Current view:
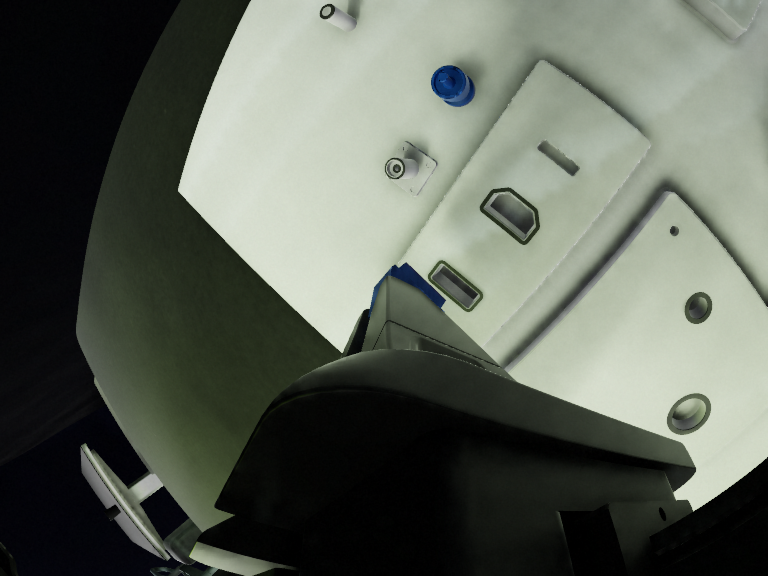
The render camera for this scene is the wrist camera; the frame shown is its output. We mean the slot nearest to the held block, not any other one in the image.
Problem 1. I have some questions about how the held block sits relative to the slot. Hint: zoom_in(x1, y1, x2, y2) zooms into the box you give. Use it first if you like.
zoom_in(360, 180, 510, 330)
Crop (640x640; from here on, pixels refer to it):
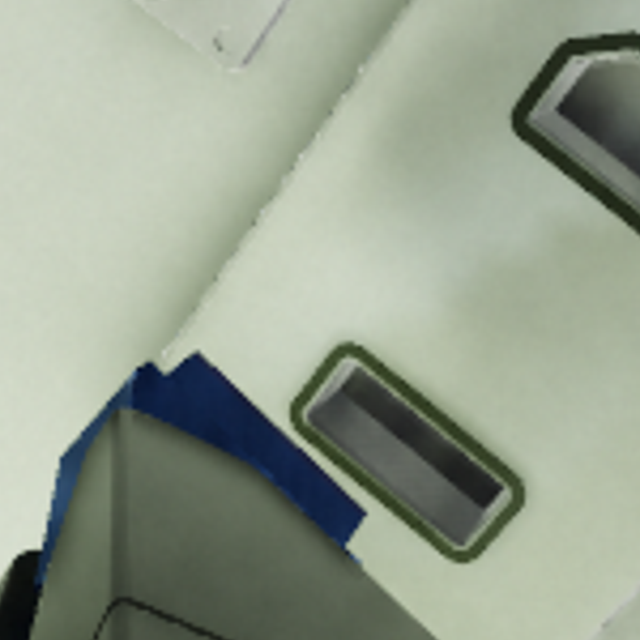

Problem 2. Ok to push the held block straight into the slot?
Not yet. Swing the held block's tail end 2 degrees left and 3 degrees up in the image, pivoting on its leading end. Roll it 6 degrees counterclockwise, as seen from its tail end. Shift the held block 4.6 mm right and 7.7 mm down in the image. Then slide it straight in.

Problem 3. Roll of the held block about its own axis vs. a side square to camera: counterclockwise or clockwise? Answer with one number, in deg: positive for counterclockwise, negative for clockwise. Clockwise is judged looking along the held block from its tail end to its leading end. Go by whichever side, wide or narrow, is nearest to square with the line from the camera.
-1
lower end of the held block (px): (256, 458)
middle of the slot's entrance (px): (405, 454)
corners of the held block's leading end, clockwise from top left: (196, 349), (368, 513), (313, 566), (146, 406)
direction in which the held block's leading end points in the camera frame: [0.40, -0.34, 0.85]
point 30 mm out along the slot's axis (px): (305, 565)
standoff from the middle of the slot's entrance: 29.1 mm
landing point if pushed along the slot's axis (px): (363, 369)
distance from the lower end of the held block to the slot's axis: 9.0 mm
